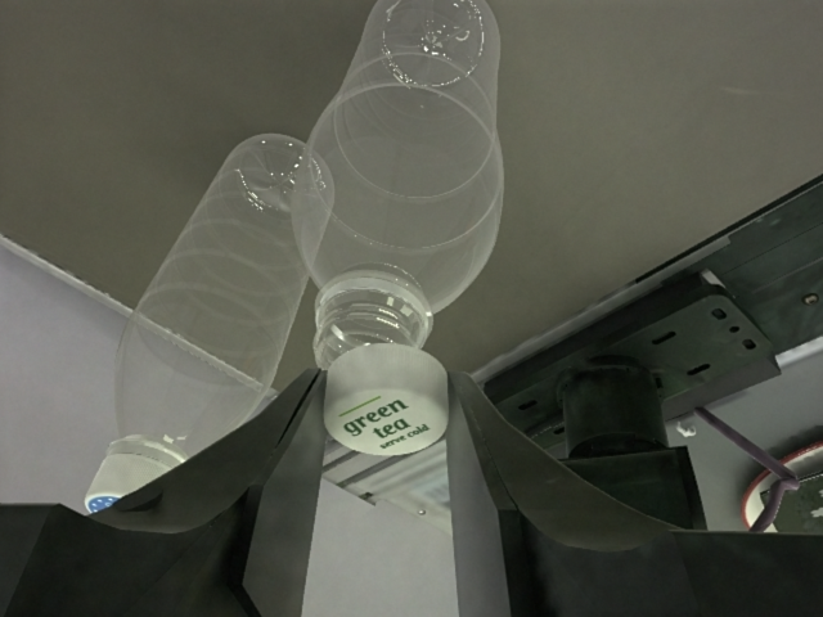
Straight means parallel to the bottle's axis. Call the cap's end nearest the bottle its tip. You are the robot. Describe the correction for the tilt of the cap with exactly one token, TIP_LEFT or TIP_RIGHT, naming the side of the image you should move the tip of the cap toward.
TIP_RIGHT

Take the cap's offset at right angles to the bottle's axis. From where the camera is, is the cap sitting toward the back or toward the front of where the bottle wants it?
back

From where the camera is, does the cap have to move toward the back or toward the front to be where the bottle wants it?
front

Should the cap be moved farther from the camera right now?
No

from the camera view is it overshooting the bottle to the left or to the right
to the right
